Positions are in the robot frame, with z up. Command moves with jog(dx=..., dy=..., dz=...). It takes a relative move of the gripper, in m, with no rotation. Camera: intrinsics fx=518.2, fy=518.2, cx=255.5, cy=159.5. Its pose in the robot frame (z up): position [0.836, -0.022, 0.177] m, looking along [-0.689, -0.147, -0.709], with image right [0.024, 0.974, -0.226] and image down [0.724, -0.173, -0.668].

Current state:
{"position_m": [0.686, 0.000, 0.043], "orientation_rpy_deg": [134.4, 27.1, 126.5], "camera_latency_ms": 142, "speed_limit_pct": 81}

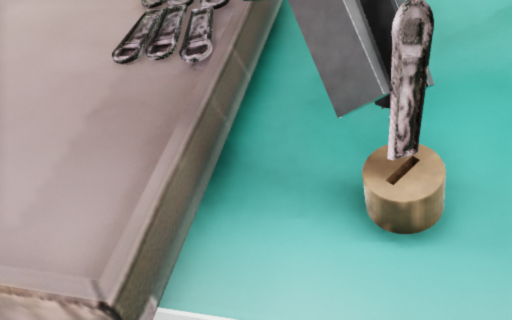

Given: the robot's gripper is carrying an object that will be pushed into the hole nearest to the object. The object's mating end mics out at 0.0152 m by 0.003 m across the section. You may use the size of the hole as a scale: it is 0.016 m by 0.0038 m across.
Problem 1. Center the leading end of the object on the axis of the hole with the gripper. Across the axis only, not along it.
jog(dx=0.000, dy=0.000, dz=0.000)
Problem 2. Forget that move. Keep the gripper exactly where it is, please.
jog(dx=0.000, dy=0.000, dz=0.000)
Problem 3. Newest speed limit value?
81%
